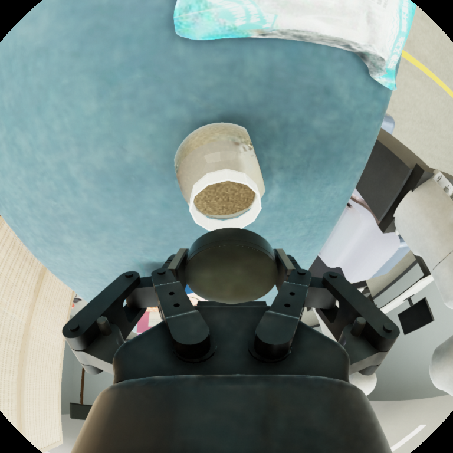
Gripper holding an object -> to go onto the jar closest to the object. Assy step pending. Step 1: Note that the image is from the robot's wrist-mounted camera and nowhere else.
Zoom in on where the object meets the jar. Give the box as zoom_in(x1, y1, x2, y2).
zoom_in(140, 180, 300, 340)
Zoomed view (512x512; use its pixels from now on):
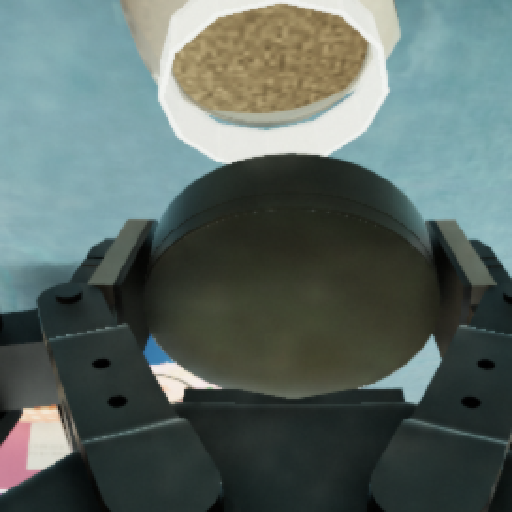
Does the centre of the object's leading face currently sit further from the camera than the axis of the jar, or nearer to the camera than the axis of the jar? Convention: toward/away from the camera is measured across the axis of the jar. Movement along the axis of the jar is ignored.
Further
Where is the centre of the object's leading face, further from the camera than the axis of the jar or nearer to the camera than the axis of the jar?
Further
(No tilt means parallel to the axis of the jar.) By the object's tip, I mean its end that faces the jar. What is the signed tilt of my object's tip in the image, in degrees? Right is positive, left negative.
5°
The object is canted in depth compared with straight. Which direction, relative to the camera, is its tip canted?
Away from the camera
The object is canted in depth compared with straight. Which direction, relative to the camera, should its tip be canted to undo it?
Toward the camera
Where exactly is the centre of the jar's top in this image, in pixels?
[275, 94]
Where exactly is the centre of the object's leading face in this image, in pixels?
[291, 265]
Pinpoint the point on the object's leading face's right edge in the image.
[429, 254]
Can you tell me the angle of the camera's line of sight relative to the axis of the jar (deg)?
44
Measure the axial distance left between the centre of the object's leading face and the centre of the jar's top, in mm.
39
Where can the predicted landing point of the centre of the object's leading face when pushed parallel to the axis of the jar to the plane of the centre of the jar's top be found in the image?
[277, 142]
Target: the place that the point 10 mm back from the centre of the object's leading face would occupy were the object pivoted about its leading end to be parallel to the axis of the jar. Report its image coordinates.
[296, 302]
